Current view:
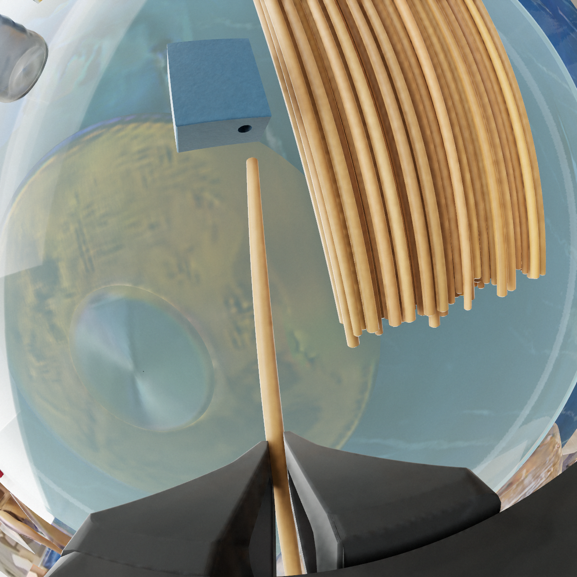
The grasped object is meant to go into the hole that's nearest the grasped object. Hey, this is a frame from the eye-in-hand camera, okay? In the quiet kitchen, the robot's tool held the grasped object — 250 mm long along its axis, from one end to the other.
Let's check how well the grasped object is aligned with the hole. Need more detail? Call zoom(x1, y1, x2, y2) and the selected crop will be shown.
zoom(220, 120, 360, 260)
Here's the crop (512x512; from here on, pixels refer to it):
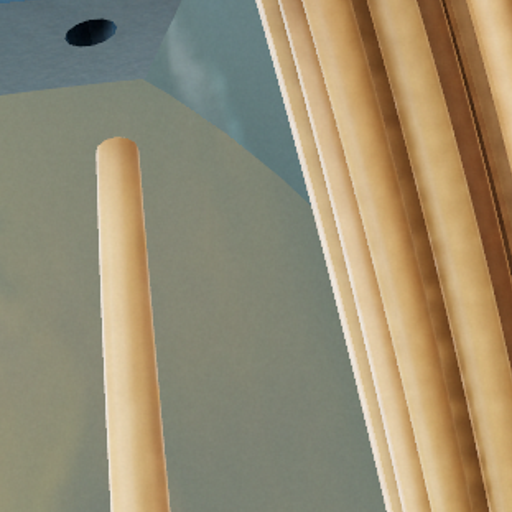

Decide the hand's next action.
Swing the grasped object's tail end 8° to the right and 17° away from the viewer, pivoting on its leading end. Move the grasped object 4.1 mm toward the viewer. Then guide it straight in.
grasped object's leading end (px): [117, 146]
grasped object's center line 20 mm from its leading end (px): [124, 277]
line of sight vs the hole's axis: 60°
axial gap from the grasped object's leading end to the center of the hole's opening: 14.7 mm
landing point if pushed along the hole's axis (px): [93, 48]
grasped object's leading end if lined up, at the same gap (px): [115, 132]
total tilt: 19°
